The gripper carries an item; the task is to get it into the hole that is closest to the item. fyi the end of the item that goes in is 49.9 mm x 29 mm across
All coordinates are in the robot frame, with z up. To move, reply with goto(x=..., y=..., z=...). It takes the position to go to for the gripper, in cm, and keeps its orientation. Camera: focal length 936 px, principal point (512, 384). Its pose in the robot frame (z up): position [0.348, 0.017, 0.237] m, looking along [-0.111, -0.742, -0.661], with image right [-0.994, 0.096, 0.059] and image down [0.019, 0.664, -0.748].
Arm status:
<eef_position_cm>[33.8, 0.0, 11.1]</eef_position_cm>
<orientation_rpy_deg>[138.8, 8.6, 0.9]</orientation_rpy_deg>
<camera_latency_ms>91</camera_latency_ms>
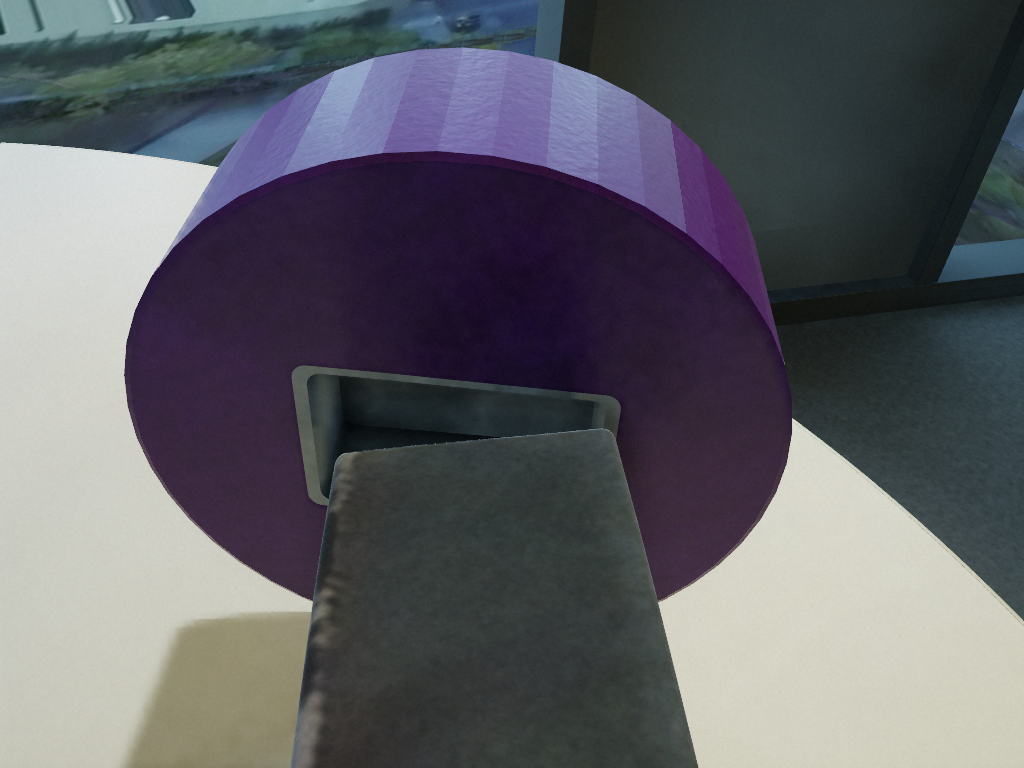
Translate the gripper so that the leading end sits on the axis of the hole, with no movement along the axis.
goto(x=34.4, y=-0.1, z=10.9)
